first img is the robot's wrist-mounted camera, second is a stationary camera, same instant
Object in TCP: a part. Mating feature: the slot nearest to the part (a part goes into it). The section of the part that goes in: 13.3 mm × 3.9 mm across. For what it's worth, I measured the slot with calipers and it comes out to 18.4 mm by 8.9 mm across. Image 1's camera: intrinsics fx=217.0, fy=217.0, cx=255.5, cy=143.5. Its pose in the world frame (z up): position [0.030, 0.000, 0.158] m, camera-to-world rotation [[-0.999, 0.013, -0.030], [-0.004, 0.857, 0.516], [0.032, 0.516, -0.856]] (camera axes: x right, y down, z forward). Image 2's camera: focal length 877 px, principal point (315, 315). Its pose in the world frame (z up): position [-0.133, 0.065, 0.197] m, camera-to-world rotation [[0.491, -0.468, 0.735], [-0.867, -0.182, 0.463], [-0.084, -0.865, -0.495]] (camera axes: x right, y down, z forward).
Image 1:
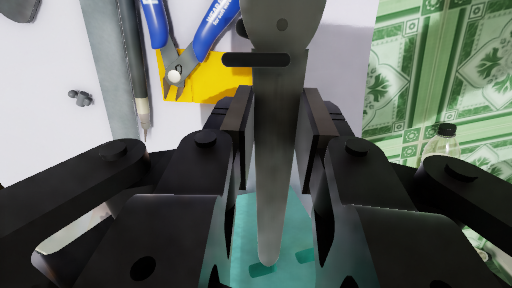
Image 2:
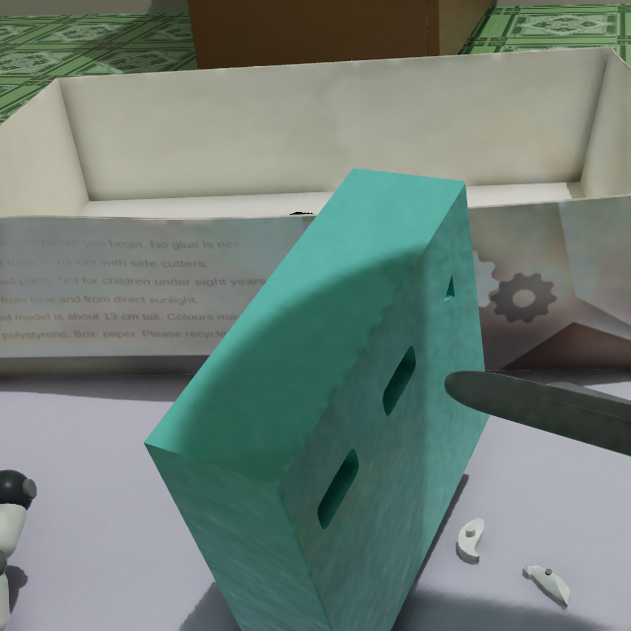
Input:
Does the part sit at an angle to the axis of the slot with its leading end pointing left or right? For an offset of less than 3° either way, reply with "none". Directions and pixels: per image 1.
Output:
none
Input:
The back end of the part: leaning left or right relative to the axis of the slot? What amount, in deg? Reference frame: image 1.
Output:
0°
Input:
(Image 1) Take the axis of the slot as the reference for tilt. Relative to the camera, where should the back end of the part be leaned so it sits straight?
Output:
Toward the camera
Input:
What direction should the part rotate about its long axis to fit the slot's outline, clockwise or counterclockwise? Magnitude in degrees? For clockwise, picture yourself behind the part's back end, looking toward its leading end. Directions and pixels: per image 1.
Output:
counterclockwise, 15°
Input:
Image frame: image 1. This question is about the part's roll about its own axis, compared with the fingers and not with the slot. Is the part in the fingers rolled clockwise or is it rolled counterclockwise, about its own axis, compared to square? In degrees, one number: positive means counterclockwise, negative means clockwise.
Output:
5
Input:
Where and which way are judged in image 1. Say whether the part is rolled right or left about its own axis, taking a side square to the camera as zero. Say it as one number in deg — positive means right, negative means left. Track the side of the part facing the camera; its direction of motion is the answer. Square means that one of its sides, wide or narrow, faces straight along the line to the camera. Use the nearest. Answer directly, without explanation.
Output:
6
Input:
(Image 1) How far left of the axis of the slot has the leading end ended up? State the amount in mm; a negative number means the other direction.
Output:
-3.2
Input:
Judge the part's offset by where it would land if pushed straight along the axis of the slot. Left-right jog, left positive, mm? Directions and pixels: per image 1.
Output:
3.2 mm
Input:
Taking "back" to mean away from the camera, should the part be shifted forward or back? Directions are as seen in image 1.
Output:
back
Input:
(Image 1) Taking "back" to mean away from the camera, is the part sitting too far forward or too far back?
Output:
too far forward
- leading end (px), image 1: (268, 264)
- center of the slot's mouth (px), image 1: (262, 268)
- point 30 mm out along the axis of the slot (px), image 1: (263, 239)
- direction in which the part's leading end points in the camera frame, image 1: [0.00, 0.88, 0.48]
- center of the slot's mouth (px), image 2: (399, 380)
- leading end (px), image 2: (445, 380)
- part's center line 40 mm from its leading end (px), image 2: (626, 428)
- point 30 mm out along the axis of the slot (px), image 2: (523, 409)
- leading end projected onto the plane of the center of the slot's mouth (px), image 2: (394, 368)
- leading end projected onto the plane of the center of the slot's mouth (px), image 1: (267, 275)
